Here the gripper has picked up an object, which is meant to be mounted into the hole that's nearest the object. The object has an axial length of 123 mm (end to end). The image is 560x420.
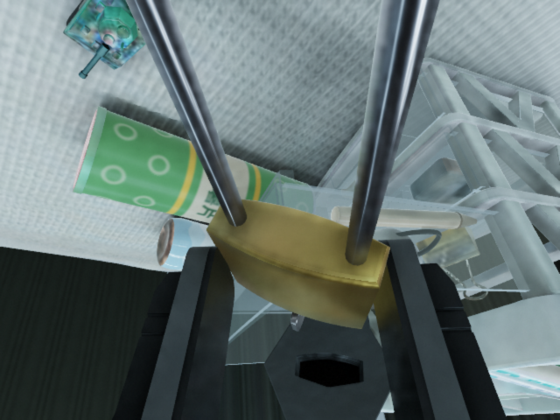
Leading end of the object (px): (303, 310)
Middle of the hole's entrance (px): (328, 369)
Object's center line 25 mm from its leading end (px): (299, 284)
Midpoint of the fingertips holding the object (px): (299, 283)
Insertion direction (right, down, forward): [0.13, 0.51, 0.85]
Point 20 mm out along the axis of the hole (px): (328, 365)
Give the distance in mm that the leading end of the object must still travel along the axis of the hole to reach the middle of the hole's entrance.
Can't tell exactly from nearly end-on: roughly 105 to 129 mm. A look from the side would settle it.
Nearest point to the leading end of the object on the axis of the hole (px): (327, 333)
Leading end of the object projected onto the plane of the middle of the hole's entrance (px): (316, 356)
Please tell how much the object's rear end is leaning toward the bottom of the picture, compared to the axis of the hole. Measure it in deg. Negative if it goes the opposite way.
-1
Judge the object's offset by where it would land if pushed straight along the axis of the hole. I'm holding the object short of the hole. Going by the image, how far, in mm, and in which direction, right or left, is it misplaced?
7.2 mm, left
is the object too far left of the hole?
yes
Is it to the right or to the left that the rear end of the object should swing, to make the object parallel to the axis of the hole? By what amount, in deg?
Left, 1°
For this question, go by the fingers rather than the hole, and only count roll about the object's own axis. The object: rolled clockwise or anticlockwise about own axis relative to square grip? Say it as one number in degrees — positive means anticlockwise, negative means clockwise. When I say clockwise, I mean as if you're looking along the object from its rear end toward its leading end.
-22
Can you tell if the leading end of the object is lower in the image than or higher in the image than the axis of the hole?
Higher
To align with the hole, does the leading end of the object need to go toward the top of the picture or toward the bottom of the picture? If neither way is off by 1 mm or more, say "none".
Down
